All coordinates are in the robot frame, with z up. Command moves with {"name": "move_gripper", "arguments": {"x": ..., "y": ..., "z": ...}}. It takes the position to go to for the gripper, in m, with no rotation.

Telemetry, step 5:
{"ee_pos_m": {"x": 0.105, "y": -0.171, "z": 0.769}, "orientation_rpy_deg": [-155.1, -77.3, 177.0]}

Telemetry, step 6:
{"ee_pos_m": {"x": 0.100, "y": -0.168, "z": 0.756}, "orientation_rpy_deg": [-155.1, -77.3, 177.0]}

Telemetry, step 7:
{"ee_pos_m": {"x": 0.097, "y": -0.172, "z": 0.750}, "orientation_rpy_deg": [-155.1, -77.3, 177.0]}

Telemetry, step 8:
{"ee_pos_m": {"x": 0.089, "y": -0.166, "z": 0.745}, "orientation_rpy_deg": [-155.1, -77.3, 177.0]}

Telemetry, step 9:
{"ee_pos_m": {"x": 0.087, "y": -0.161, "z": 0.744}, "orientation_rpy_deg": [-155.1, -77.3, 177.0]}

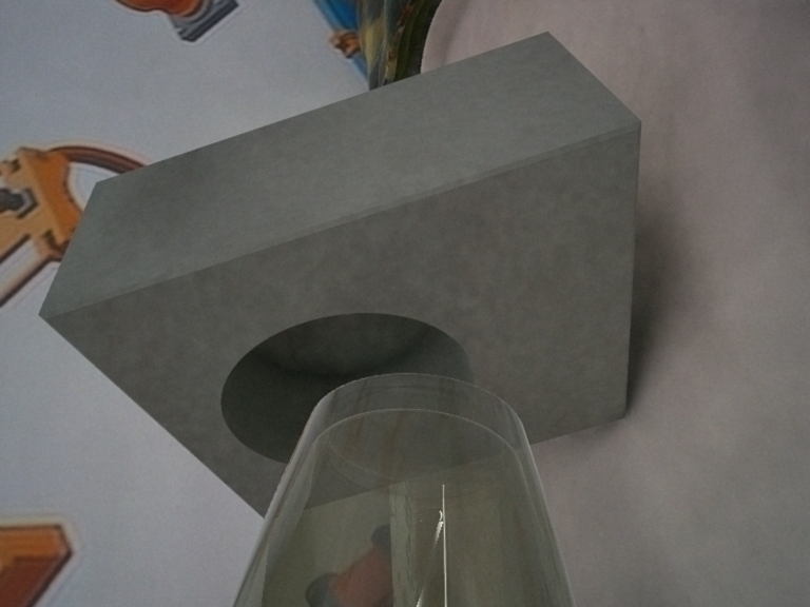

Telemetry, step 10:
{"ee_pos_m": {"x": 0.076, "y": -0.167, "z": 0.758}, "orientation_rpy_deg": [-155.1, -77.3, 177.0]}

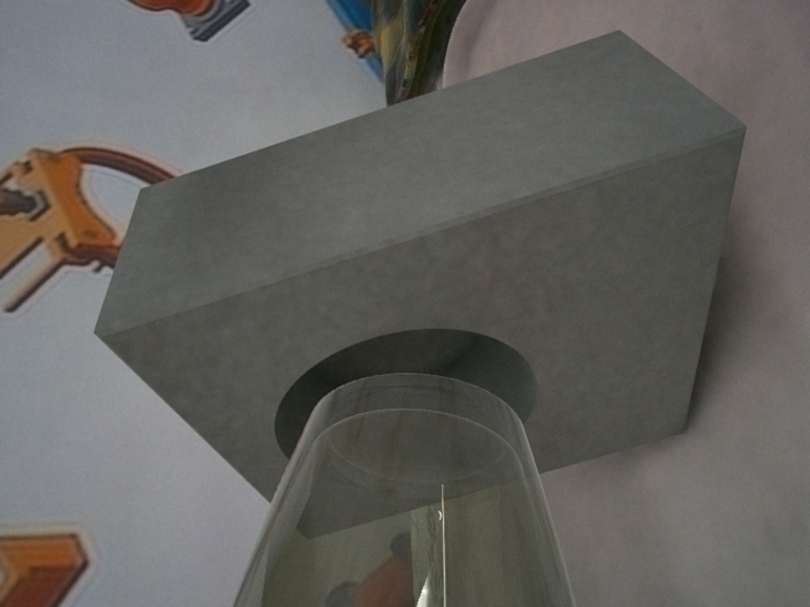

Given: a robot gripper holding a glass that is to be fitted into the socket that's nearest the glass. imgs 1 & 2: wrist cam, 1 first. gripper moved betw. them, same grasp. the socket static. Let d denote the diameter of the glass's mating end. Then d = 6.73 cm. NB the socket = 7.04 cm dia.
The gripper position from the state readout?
{"x": 0.076, "y": -0.167, "z": 0.758}

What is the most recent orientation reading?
[-155.1, -77.3, 177.0]
